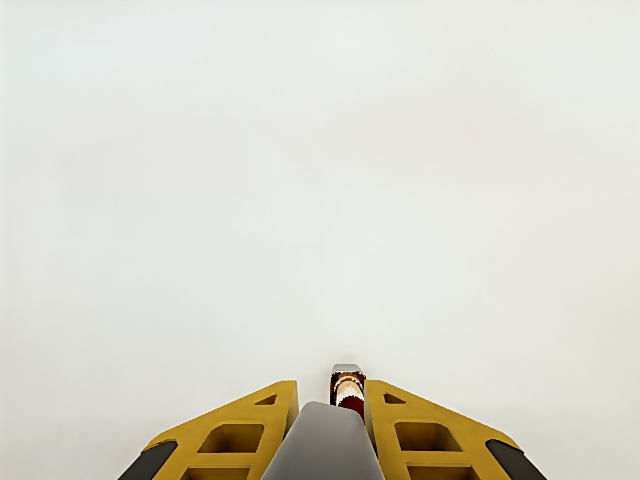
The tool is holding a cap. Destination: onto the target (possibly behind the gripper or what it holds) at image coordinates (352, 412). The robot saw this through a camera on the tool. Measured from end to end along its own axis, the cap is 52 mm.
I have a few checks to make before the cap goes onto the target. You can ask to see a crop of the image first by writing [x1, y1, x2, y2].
[240, 330, 390, 480]
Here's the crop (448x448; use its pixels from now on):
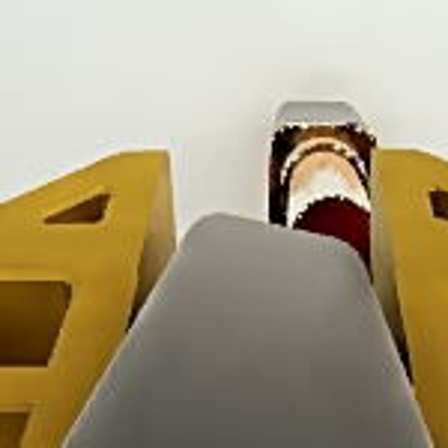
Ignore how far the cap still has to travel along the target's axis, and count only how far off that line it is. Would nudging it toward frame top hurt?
No
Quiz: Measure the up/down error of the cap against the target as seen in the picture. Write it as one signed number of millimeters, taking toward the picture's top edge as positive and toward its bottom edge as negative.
-2.3 mm
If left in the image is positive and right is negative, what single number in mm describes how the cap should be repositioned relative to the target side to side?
-6.3 mm
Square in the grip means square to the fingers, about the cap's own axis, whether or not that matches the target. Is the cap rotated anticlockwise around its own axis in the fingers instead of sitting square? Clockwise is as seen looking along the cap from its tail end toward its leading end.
no
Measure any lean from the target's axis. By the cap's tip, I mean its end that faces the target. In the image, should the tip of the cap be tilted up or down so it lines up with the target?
up
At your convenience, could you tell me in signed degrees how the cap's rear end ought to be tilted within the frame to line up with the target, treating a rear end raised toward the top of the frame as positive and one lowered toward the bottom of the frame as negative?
-1.8°
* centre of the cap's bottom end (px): [262, 330]
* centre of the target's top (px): [335, 247]
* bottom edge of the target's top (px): [337, 303]
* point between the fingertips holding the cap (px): [270, 181]
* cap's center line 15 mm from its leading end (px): [257, 394]
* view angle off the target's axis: 11.2°
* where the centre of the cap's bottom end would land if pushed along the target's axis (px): [269, 274]
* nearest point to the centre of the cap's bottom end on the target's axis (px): [344, 297]
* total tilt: 1.8°
